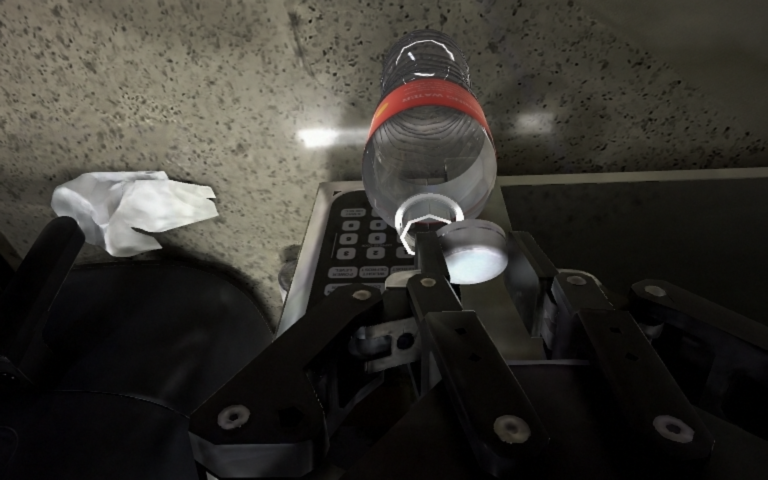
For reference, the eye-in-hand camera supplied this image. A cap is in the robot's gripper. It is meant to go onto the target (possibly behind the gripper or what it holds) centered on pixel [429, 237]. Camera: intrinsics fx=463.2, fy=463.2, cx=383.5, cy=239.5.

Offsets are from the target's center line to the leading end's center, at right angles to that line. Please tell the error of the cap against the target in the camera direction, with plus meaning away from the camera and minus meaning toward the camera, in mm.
-5.0 mm
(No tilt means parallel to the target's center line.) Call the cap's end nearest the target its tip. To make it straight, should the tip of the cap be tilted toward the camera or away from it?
The tip should be tilted 17.5° away from the camera.
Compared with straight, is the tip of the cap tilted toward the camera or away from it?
The tip is tilted 17.5° toward the camera.
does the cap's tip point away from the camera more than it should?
no
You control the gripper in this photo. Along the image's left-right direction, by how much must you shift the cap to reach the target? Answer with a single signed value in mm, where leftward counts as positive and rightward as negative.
+14.4 mm
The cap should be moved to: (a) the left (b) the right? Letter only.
a
